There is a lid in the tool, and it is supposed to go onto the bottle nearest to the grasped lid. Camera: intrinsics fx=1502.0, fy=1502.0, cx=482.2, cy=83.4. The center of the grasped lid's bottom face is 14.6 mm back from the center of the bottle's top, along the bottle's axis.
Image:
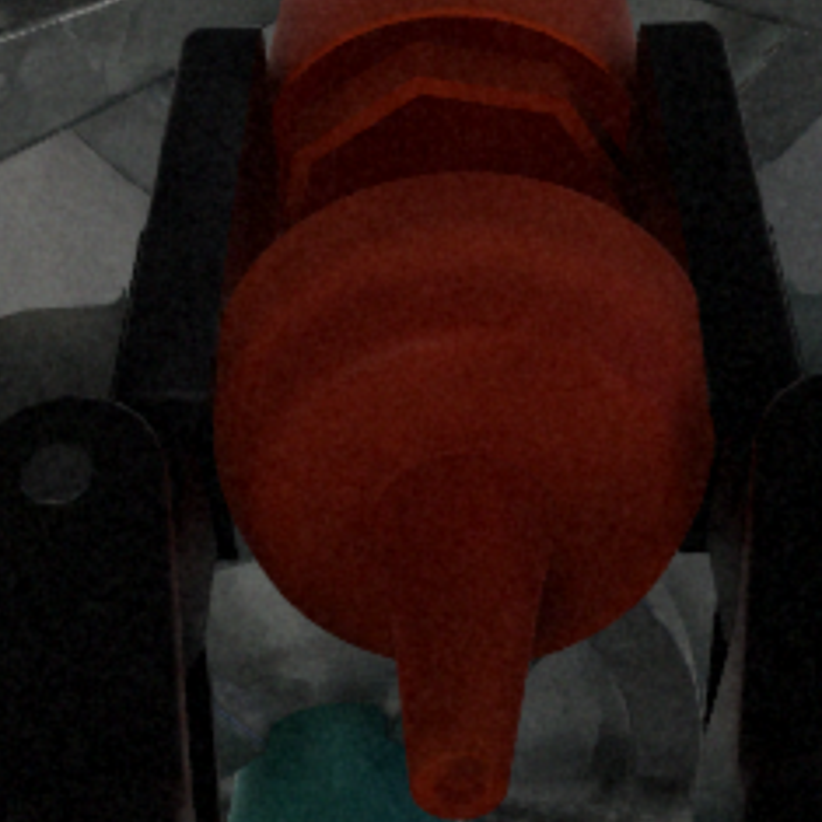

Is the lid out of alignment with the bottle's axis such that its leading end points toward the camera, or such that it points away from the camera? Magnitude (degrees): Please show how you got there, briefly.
If it were straight, the lid would be seen about 38° from end-on
It's seen about 37° from end-on
Its tail end leans 38 - 37 = 1° toward the camera, so its leading end points away from the camera
Answer: away, 1°

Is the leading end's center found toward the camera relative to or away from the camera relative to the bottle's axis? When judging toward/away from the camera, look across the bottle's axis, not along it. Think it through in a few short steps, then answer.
Leading end at [464, 385], bottle at [456, 242]
Gap along the axis ≈ 14.6 mm
Pushed straight on, it lands at [456, 271]
Its miss has a component of 28.9 px away from the camera
Scale that way ≈ 10.78 px/mm
Offset = 28.9 / 10.78 = 2.7 mm
Answer: away
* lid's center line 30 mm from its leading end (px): [481, 739]
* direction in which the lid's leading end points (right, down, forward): [-0.04, -0.44, 0.90]
